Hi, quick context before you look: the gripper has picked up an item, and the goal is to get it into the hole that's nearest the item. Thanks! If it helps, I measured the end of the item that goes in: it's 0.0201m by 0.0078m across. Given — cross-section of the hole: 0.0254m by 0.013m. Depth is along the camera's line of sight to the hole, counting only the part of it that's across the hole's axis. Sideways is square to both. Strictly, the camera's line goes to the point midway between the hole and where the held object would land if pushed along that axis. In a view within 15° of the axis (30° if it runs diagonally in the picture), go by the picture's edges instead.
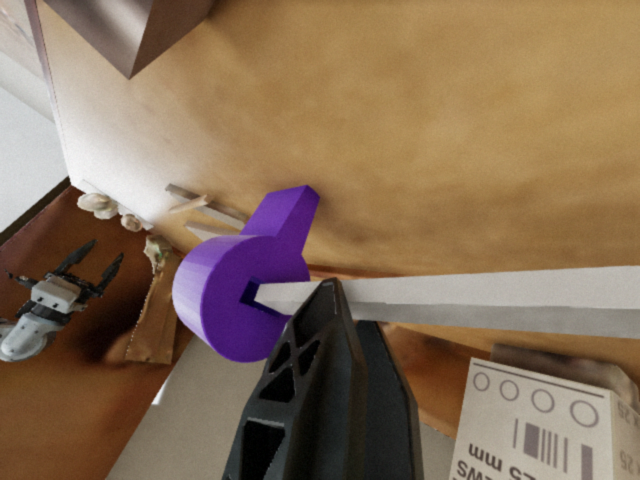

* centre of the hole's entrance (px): (266, 297)
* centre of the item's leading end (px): (272, 299)
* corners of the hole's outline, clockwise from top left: (251, 275), (289, 294), (279, 318), (238, 301)
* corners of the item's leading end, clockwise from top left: (259, 283), (289, 299), (284, 314), (253, 300)
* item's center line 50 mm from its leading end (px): (364, 301)
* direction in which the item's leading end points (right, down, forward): [-0.76, 0.14, 0.63]
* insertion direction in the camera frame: [-0.70, -0.02, 0.71]
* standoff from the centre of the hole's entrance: 5.1 mm
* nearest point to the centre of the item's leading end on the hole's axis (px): (271, 299)

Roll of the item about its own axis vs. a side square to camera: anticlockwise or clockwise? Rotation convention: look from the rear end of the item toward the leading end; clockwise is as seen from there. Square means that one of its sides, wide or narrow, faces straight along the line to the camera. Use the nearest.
clockwise

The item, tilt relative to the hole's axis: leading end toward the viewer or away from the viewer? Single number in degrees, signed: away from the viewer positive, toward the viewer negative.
-1

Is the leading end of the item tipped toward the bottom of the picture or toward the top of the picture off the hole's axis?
down

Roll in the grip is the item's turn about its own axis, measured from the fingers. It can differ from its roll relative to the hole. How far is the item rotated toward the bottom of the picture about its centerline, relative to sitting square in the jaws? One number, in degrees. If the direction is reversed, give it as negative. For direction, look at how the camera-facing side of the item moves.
7
